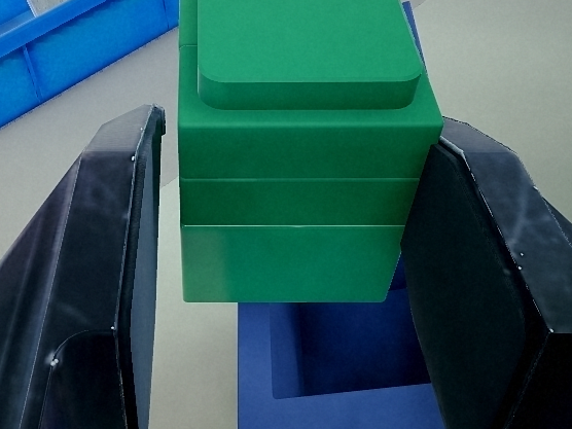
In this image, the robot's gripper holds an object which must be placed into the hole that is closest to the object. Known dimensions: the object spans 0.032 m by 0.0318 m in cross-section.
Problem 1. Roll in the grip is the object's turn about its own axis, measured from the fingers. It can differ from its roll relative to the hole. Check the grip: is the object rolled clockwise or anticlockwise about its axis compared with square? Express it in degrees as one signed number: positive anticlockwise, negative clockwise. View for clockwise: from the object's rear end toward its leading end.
+0.6
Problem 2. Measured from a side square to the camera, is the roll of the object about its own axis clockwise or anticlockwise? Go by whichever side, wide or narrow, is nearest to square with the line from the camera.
anticlockwise
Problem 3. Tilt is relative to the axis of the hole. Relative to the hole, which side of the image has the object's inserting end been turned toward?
Left
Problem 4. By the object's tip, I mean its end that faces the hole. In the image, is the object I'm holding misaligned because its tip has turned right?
No
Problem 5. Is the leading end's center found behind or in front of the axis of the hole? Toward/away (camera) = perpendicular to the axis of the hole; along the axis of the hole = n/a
behind
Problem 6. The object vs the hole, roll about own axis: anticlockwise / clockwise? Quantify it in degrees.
anticlockwise, 3.1°
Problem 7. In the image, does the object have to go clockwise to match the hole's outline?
Yes.
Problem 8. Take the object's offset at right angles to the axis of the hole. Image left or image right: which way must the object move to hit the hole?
Image right
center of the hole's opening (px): (347, 310)
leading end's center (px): (276, 222)
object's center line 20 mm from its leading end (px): (286, 140)
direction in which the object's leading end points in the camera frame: [0.00, 0.71, 0.71]
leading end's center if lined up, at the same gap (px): (301, 220)
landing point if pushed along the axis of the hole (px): (326, 311)
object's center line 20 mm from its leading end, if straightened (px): (237, 154)
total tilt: 22.2°
